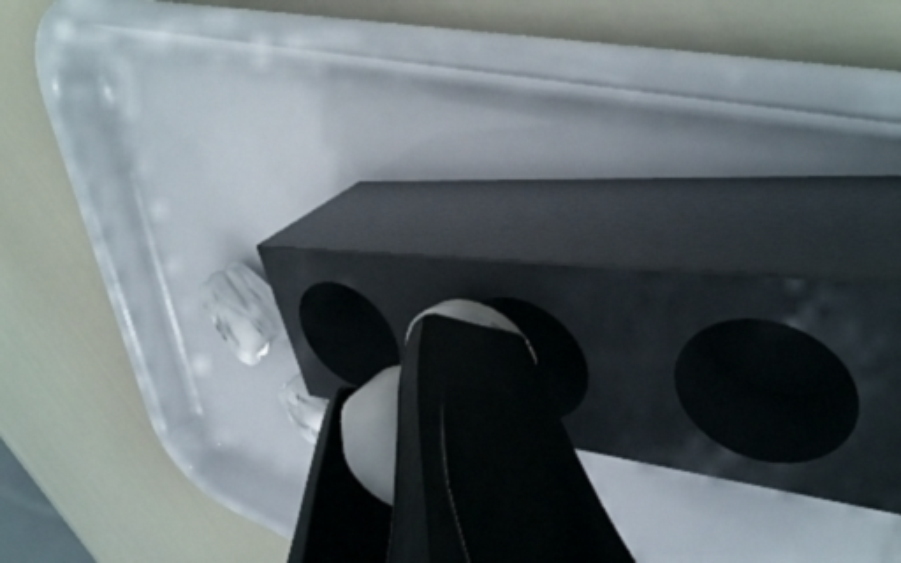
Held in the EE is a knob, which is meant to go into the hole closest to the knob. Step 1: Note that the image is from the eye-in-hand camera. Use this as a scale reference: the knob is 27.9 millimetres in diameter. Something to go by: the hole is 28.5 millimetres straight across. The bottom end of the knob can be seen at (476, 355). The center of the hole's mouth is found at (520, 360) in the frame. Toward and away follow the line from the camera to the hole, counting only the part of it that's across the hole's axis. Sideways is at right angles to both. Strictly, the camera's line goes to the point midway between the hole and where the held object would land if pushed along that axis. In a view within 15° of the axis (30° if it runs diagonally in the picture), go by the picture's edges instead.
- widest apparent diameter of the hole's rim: 146 px
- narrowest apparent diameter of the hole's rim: 103 px
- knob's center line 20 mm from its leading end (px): (427, 420)
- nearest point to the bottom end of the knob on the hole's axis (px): (512, 370)
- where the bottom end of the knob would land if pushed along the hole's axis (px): (485, 345)
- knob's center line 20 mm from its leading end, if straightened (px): (422, 415)

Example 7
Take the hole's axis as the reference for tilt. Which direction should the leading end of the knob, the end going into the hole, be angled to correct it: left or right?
right

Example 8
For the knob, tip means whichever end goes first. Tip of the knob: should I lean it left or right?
Right.

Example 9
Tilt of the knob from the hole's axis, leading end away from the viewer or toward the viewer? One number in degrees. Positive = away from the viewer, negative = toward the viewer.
0

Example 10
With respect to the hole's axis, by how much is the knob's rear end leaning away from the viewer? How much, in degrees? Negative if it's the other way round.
0

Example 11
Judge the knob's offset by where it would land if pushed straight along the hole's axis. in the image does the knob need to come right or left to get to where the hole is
right

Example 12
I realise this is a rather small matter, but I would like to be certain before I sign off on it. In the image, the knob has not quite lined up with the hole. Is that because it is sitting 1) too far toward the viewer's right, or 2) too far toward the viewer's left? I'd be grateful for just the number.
2
